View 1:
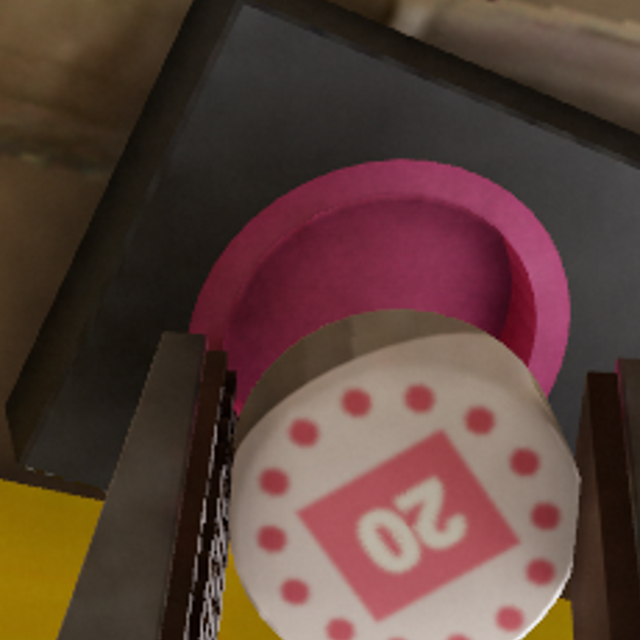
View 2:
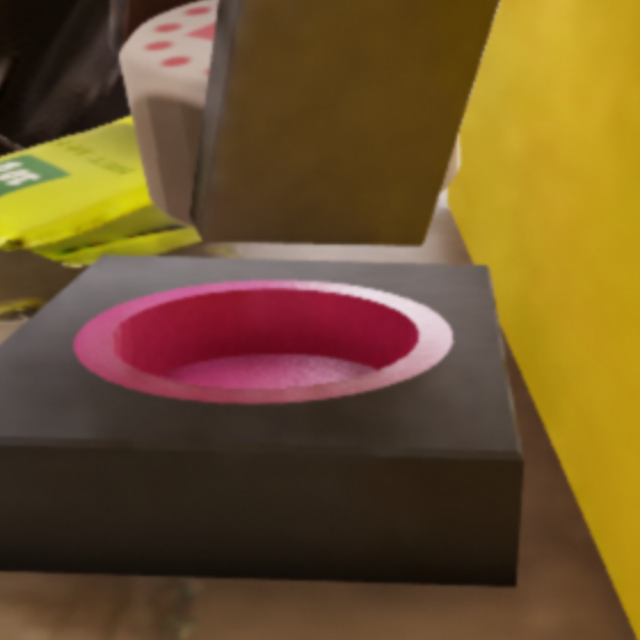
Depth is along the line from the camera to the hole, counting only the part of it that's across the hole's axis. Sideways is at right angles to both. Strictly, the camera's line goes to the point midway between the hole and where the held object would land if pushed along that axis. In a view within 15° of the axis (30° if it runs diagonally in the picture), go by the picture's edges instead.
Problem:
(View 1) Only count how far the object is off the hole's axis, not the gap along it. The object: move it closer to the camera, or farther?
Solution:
Closer
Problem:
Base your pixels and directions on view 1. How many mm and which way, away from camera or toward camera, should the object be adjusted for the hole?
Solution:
1.8 mm toward the camera.
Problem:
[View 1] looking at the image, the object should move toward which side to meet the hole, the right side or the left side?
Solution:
the right side
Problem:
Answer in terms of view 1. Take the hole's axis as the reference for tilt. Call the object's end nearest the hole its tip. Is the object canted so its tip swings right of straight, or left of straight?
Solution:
Right
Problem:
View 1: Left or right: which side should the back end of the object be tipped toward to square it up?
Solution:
Right
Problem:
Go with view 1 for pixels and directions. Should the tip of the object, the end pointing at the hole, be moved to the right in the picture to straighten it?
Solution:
No
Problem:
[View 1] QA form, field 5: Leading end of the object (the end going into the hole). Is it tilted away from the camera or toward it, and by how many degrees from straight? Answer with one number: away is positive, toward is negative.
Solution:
13°
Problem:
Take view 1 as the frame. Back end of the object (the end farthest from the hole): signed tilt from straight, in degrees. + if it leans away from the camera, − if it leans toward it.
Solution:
-13°
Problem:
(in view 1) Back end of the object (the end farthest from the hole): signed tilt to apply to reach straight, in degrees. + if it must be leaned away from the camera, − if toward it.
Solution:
13°
